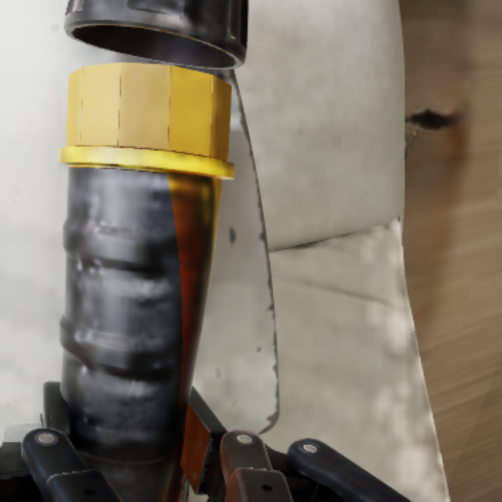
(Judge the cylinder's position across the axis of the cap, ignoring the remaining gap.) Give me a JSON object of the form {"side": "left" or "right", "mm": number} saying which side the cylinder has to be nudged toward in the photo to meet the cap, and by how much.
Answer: {"side": "left", "mm": 1}

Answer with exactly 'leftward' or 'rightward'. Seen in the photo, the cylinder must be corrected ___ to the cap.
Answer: leftward

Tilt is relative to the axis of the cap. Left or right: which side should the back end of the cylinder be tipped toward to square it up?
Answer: Left

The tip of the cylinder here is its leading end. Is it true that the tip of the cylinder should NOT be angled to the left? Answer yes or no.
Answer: yes

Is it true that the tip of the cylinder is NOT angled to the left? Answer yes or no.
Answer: no

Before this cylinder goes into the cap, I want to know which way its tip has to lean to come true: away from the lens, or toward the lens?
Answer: Toward the lens

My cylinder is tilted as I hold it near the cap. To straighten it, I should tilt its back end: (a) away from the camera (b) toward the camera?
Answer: a

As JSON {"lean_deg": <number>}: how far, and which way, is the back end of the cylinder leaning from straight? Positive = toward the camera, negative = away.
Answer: {"lean_deg": 5}
